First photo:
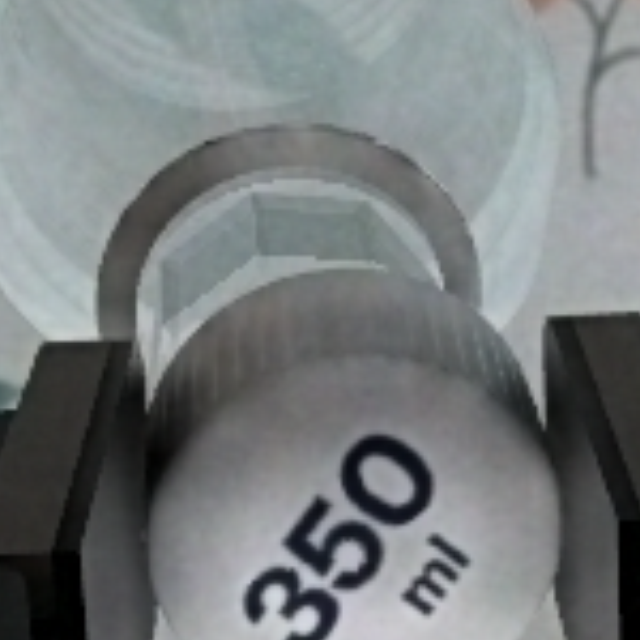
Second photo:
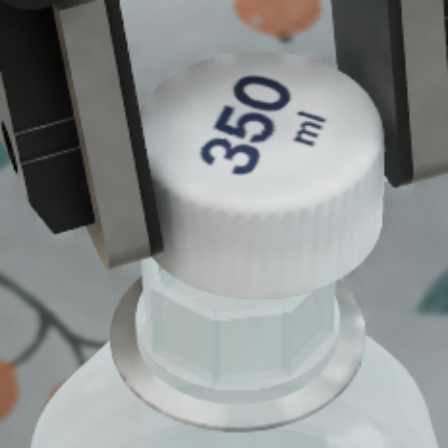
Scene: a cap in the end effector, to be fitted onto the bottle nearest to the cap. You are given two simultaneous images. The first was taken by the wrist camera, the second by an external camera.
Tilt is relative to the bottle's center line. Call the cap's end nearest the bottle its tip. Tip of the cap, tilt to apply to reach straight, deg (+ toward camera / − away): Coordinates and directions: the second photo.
-2°
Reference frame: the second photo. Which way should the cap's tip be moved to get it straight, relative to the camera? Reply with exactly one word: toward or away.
away
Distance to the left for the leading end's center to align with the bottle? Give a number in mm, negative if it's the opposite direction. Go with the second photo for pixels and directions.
3
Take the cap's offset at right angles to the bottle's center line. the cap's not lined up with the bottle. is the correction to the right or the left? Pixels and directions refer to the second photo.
to the left
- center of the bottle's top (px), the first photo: (302, 389)
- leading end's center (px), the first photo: (341, 444)
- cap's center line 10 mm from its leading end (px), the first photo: (352, 514)
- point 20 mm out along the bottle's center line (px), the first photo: (321, 535)
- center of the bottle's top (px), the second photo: (237, 251)
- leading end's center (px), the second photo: (259, 216)
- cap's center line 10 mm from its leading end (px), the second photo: (258, 153)
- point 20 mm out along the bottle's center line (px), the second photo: (236, 128)
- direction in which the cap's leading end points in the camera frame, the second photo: [-0.01, 0.72, 0.69]
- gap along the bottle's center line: 6 mm
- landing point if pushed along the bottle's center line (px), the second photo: (259, 254)
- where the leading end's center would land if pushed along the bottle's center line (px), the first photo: (334, 401)
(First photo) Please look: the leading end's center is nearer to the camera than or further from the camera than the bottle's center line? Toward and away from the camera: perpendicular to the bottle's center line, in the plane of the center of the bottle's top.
further
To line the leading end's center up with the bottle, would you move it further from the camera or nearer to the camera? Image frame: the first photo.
nearer
